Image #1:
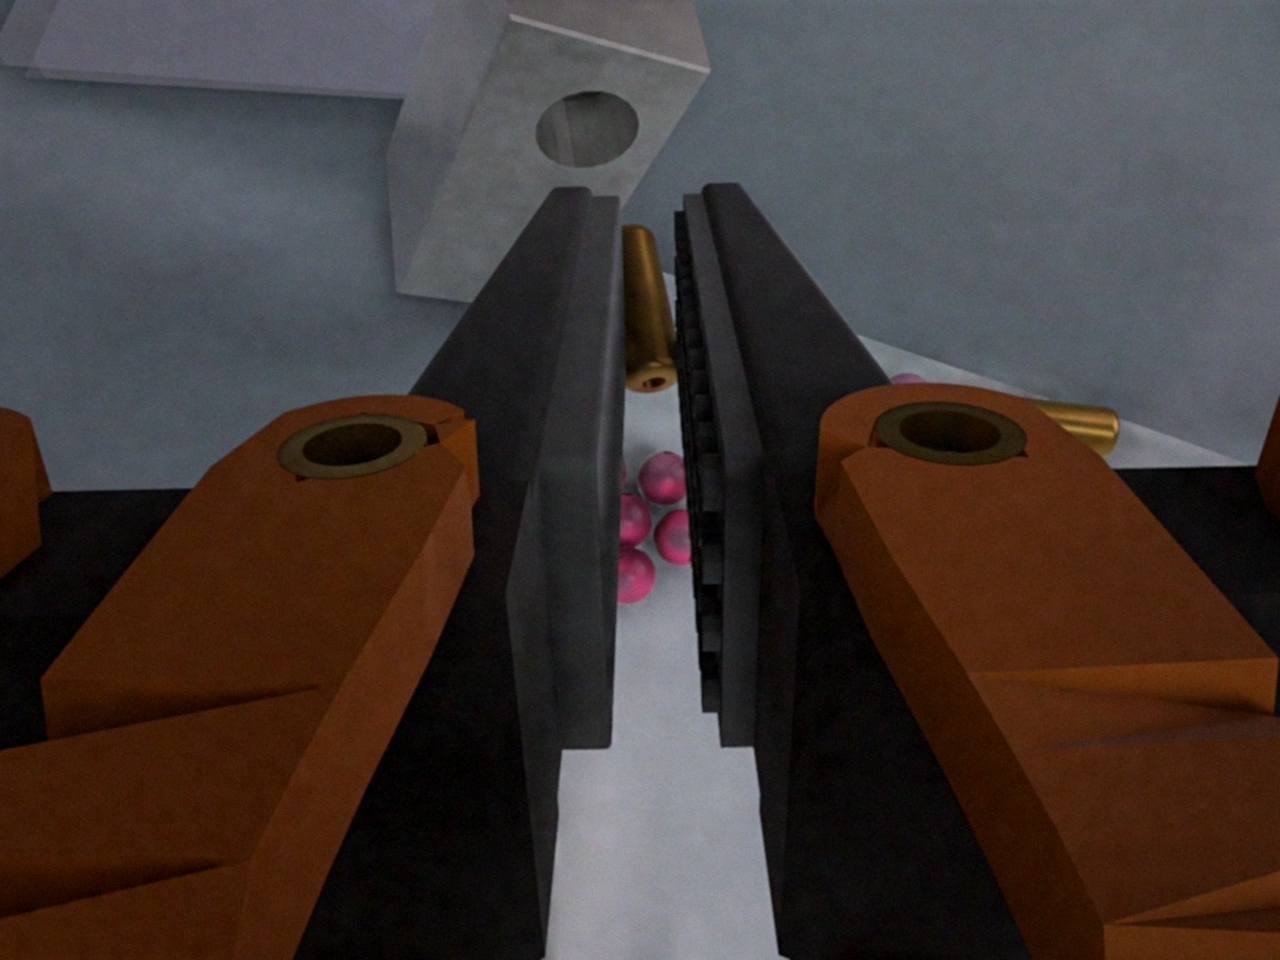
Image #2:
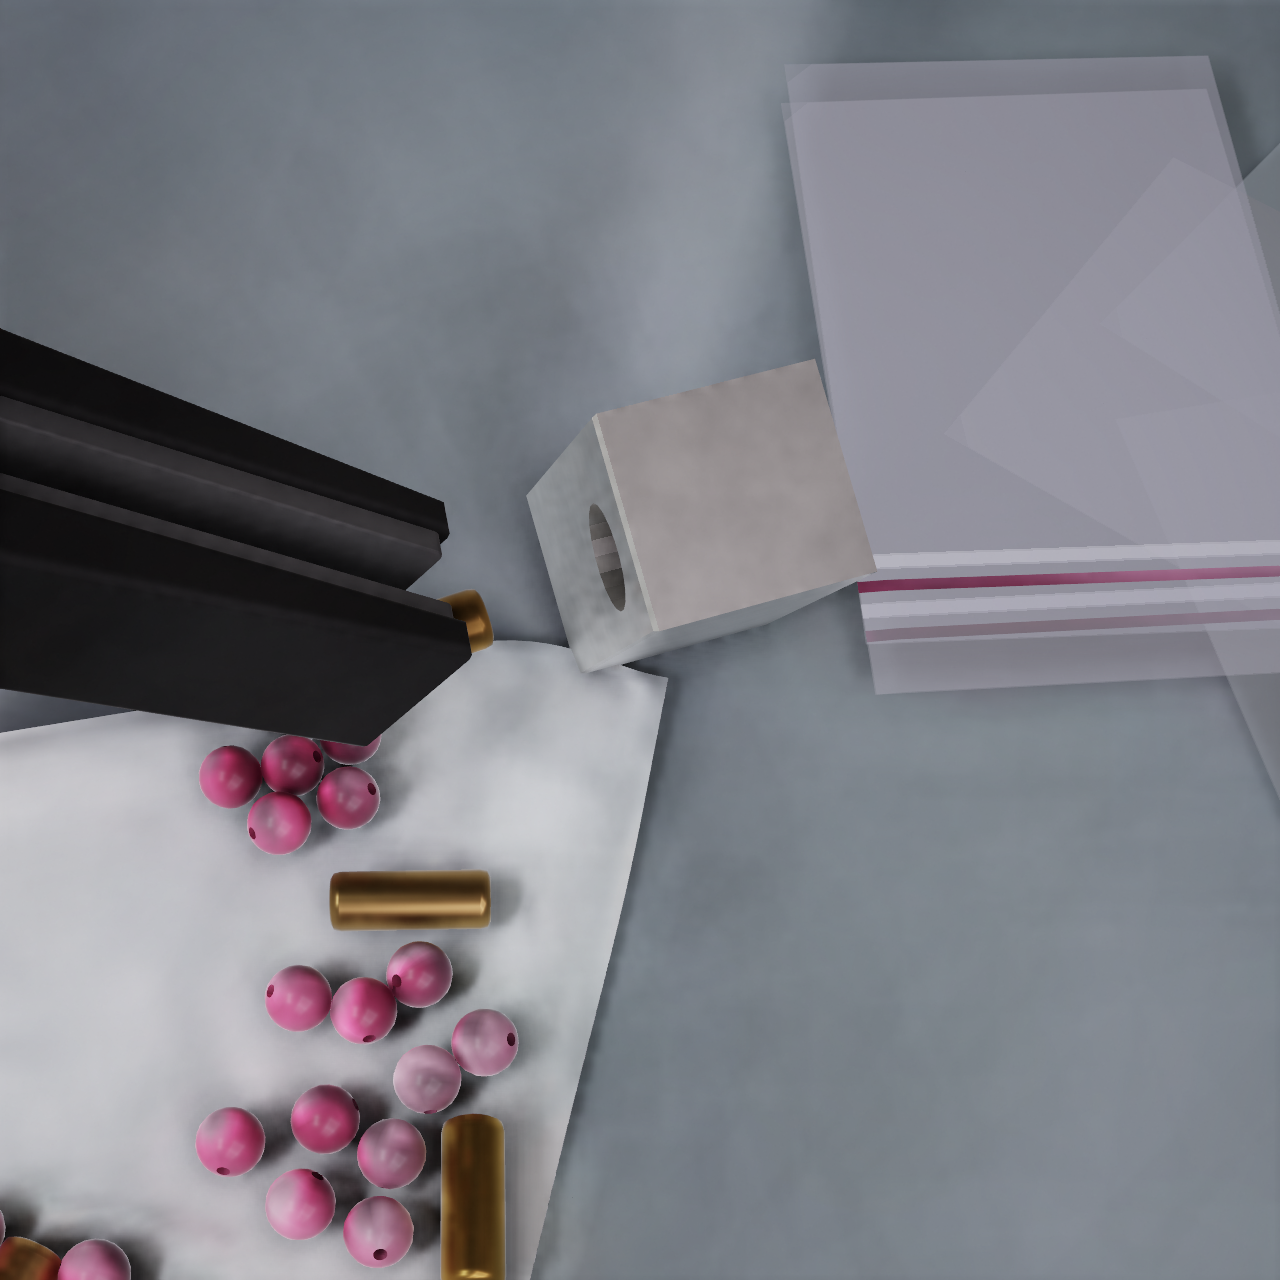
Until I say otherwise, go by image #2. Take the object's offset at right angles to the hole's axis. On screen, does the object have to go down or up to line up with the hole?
Up
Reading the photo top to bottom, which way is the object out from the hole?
Toward the bottom
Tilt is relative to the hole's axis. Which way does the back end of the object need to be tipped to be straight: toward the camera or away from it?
The back end needs to be tipped toward the camera.
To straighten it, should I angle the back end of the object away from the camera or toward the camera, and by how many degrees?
Toward the camera, 3 degrees
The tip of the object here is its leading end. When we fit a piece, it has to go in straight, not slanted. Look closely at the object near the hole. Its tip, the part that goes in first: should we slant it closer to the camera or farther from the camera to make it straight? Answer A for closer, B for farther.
B
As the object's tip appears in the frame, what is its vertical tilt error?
Tip tilted up
